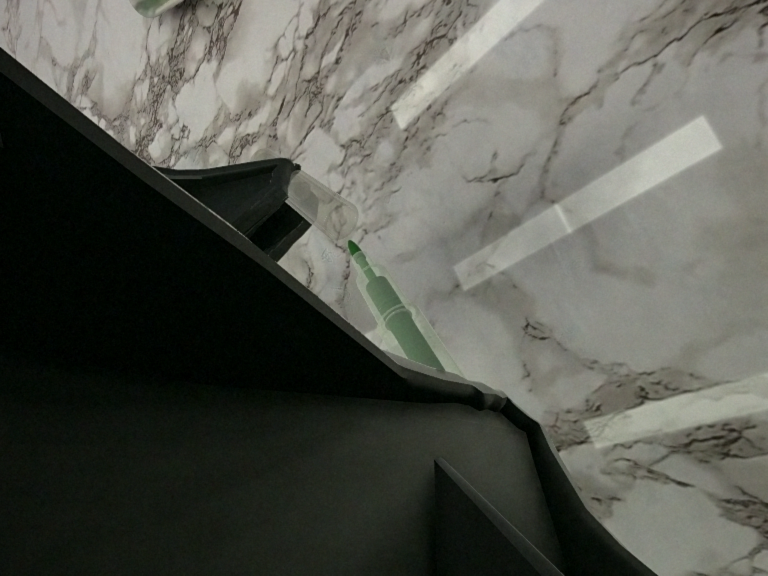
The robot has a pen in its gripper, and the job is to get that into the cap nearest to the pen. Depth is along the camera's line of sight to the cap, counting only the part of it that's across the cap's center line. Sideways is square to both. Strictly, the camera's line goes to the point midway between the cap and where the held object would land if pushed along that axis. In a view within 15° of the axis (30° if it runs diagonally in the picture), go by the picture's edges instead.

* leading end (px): [348, 240]
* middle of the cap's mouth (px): [341, 221]
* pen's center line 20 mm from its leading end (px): [384, 297]
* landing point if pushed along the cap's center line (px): [330, 226]
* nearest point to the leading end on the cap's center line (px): [360, 235]
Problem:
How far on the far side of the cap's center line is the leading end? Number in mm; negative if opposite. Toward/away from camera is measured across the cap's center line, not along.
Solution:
-2
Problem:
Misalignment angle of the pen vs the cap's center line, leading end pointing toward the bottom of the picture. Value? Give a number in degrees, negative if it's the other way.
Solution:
-14.2
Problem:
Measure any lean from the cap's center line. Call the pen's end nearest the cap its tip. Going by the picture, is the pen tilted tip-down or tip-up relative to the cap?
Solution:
tip-up
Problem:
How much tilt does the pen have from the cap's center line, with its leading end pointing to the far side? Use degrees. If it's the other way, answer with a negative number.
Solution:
3.7
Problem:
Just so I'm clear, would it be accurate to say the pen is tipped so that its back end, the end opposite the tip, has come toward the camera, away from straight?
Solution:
Yes
